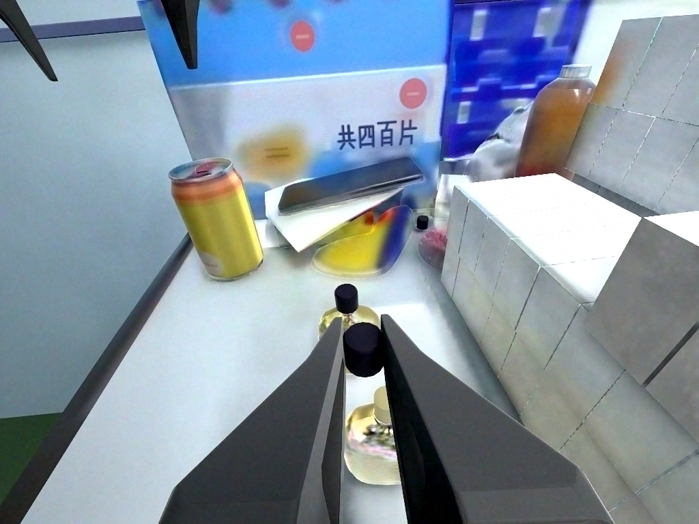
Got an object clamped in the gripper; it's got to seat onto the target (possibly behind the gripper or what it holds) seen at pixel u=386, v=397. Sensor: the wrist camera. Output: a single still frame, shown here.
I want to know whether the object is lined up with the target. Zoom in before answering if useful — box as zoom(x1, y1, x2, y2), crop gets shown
zoom(300, 300, 460, 460)
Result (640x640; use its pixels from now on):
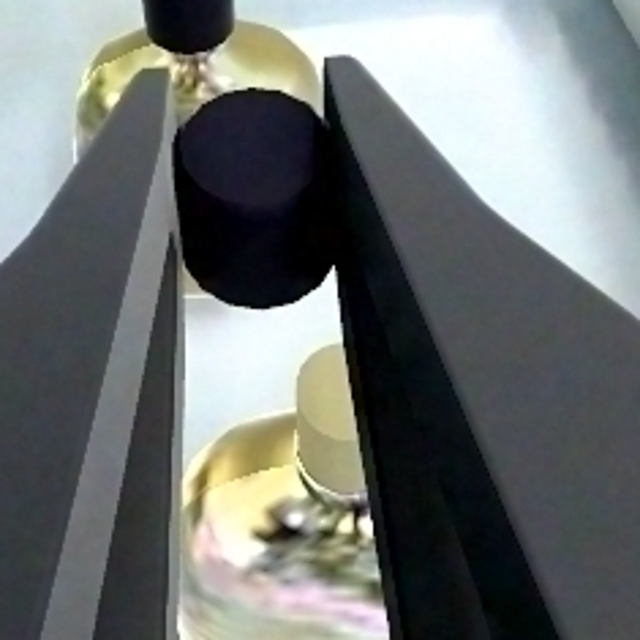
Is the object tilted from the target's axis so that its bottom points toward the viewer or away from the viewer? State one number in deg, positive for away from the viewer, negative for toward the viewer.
-1
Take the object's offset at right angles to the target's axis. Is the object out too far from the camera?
No
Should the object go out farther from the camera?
Yes
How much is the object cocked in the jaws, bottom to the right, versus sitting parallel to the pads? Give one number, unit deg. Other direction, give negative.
0
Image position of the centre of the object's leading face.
(259, 242)
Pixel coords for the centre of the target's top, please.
(346, 390)
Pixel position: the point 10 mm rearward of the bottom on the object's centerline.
(255, 172)
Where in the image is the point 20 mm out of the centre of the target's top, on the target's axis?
(346, 283)
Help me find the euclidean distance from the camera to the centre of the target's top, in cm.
15.0 cm
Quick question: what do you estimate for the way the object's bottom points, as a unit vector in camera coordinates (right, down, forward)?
[0.07, 0.81, 0.58]
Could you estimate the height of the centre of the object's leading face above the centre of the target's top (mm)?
31.6
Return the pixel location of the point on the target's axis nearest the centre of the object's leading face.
(346, 212)
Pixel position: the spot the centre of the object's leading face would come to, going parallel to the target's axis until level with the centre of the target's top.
(271, 417)
